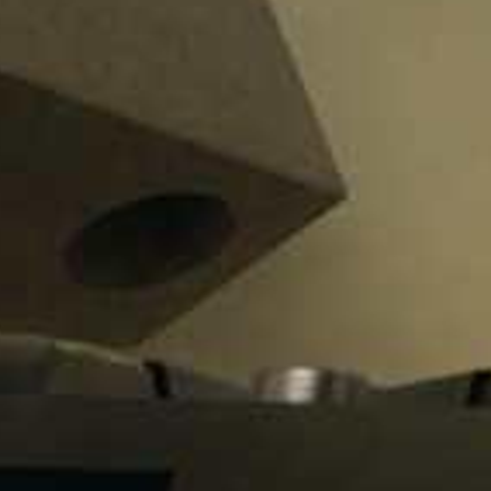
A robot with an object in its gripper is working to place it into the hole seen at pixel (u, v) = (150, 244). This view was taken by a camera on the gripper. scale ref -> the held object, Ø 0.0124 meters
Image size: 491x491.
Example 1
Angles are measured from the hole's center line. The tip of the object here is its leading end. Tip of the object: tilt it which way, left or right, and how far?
20.7° to the left
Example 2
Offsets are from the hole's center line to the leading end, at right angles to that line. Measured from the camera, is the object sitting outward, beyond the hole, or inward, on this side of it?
Outward
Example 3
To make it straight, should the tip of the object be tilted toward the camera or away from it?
The tip should be tilted 12.6° away from the camera.
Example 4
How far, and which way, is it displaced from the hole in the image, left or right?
10.5 mm right
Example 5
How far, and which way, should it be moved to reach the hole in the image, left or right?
10.5 mm left
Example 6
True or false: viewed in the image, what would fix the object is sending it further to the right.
False
